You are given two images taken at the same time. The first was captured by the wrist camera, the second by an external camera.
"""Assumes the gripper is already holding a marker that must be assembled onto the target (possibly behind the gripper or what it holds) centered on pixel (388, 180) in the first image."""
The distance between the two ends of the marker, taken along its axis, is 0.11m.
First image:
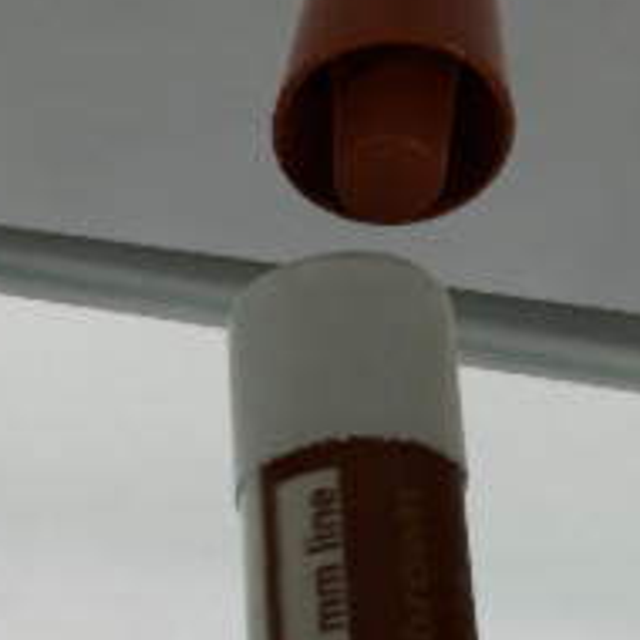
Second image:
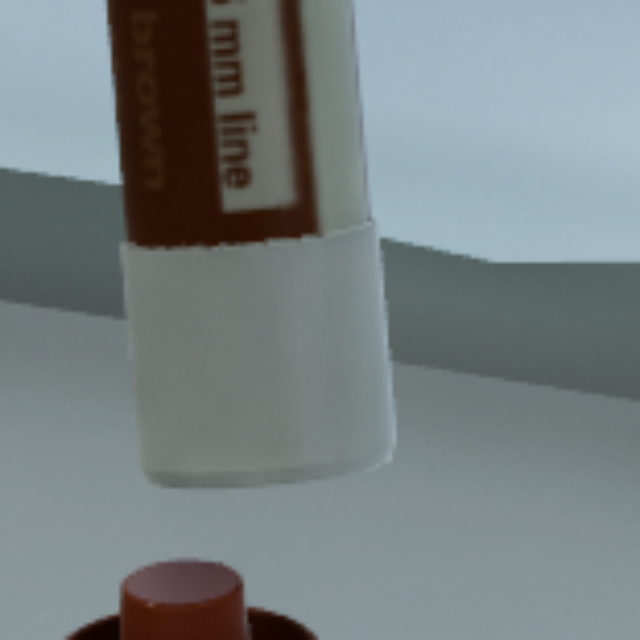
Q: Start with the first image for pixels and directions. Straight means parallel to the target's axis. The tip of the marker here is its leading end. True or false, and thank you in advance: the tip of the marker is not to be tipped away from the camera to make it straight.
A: False

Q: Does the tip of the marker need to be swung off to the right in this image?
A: Yes.

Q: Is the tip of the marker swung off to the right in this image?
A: No.

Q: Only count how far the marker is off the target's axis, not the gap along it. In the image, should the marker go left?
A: No

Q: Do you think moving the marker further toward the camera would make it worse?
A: No

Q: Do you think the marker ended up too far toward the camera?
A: No

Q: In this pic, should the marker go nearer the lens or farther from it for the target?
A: Nearer
